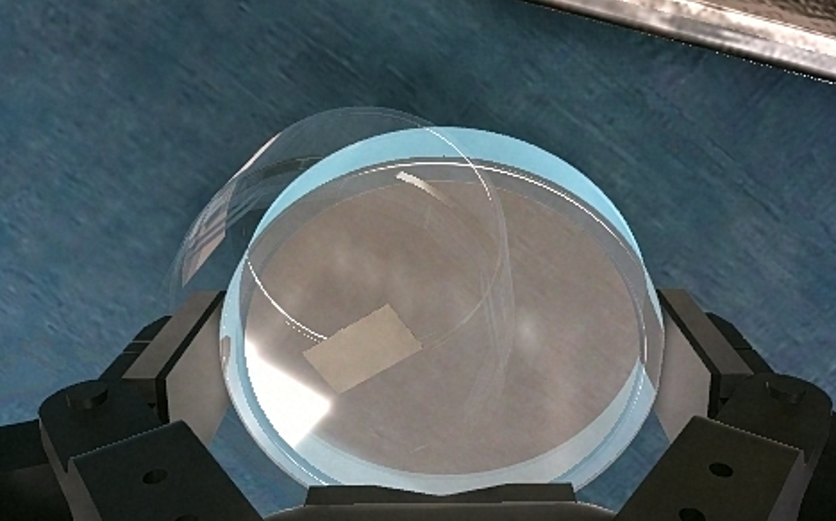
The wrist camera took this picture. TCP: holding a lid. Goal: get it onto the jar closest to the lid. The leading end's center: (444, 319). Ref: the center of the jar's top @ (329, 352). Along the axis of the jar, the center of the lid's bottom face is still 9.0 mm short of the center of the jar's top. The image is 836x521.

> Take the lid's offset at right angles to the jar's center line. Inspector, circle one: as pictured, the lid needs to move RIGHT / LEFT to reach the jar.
Left
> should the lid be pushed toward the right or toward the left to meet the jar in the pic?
toward the left
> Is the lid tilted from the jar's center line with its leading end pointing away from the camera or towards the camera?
towards
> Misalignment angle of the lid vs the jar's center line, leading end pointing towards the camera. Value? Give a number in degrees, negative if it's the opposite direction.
4
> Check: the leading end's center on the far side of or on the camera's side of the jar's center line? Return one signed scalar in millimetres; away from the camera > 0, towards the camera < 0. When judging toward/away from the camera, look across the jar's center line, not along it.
-19.2
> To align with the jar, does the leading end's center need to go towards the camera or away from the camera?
away
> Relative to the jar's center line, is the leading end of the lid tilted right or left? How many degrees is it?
left, 2 degrees
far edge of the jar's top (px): (301, 488)
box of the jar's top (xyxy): [161, 195, 498, 491]
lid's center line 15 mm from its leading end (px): (442, 365)
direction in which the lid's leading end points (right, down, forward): [0.00, -0.38, 0.93]
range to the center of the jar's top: 17.0 cm
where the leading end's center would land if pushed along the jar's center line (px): (445, 298)
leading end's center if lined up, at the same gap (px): (321, 375)
